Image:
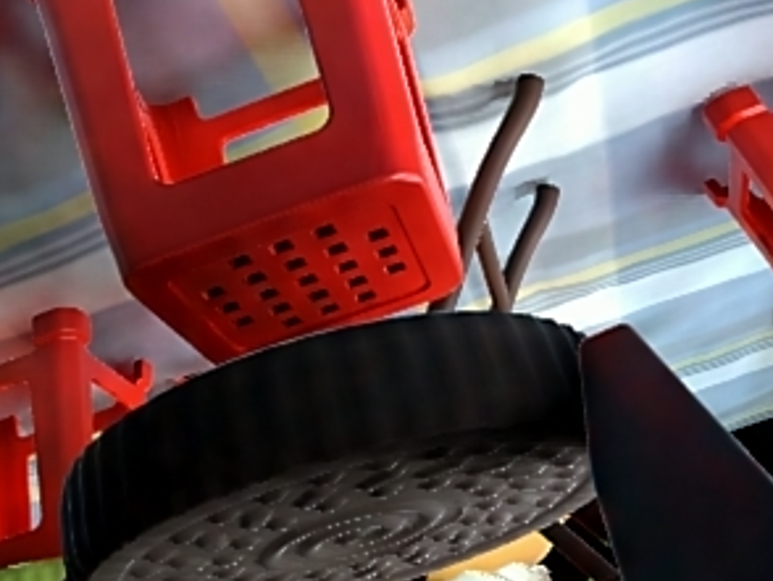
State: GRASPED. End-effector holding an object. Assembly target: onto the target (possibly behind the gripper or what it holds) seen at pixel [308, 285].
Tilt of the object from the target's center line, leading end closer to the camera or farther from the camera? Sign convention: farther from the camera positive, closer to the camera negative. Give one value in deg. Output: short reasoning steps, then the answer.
If it were straight, the object would be seen about 73° from end-on
It's seen about 72° from end-on
Its rear end leans 73 - 72 = 1° closer to the camera, so its leading end points farther from the camera
Answer: 1
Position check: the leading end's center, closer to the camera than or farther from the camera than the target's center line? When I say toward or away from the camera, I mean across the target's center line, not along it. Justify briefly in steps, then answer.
Leading end at [335, 435], target at [308, 285]
Gap along the axis ≈ 15.2 mm
Pushed straight on, it lands at [293, 274]
Its miss has a component of 14.5 px closer to the camera
Scale that way ≈ 4.66 px/mm
Offset = 14.5 / 4.66 = 3.1 mm
Answer: closer
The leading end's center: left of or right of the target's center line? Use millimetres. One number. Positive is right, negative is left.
-1.1
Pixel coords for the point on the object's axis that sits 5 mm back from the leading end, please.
[350, 496]
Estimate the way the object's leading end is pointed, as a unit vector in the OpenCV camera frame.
[-0.22, -0.78, 0.59]
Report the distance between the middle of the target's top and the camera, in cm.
9.6 cm
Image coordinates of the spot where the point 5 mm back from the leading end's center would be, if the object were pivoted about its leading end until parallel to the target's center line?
[350, 496]
